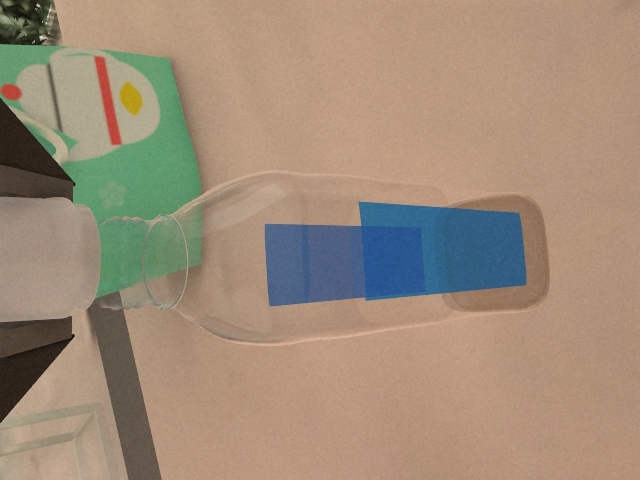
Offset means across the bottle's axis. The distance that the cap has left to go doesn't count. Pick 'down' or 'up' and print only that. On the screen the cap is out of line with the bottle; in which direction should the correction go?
down
